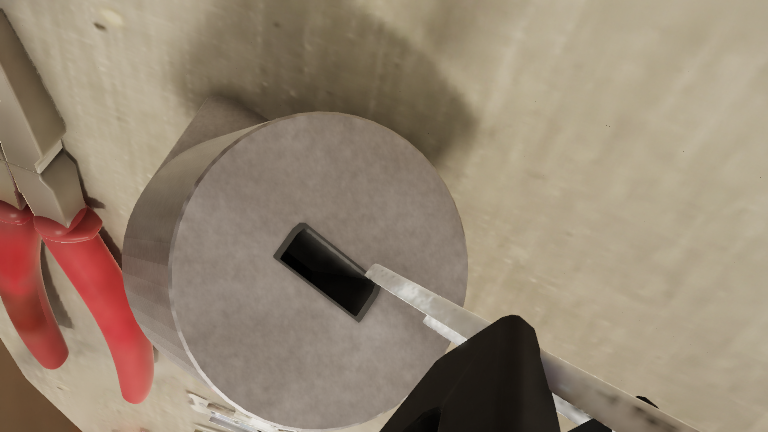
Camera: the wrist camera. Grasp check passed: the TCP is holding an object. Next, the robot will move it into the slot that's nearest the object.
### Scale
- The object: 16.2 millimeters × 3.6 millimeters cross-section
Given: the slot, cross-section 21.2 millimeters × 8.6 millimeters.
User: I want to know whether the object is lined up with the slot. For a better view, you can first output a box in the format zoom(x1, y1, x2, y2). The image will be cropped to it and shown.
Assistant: zoom(230, 32, 630, 432)
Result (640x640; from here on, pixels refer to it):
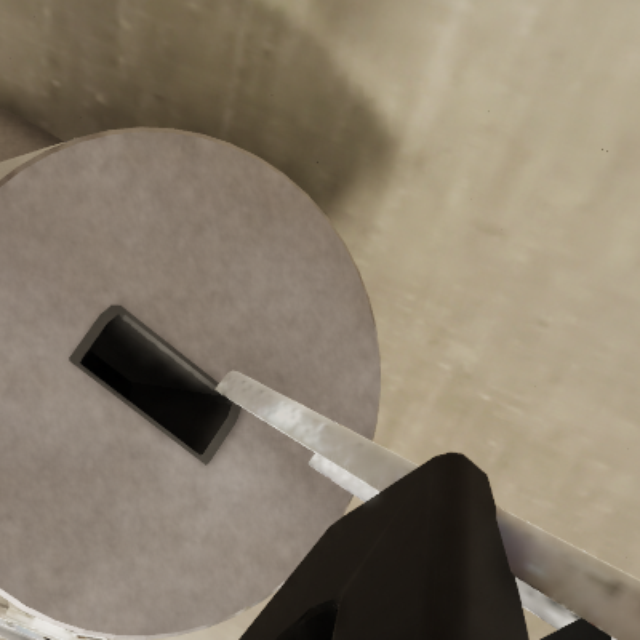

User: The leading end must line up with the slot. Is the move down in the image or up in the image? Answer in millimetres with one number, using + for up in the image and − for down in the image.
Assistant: 2

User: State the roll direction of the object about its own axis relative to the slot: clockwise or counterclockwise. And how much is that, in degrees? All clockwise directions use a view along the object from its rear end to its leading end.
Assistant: 1 deg clockwise

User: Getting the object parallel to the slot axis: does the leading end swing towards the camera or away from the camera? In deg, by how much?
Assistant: 11 deg towards

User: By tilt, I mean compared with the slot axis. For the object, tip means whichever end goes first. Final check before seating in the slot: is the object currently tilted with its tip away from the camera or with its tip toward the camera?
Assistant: It is tilted with its tip 11° away from the camera.

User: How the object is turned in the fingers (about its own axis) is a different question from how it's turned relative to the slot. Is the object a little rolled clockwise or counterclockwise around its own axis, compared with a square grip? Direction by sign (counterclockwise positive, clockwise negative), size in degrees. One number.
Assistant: 1

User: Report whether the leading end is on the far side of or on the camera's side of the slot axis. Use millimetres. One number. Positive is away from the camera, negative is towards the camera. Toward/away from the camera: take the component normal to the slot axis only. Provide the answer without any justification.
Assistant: 11

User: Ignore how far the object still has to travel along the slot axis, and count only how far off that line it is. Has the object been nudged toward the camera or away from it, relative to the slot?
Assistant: Away from it

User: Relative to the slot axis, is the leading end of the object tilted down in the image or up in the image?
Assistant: up

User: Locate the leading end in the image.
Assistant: (271, 417)

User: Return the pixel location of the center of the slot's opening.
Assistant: (160, 383)

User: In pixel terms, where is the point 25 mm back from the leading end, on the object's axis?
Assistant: (325, 449)

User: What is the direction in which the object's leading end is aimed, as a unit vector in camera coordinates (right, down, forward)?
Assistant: [-0.22, -0.06, 0.97]

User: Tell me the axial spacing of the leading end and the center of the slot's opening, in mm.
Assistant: 12

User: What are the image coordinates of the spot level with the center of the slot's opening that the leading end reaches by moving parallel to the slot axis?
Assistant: (233, 410)
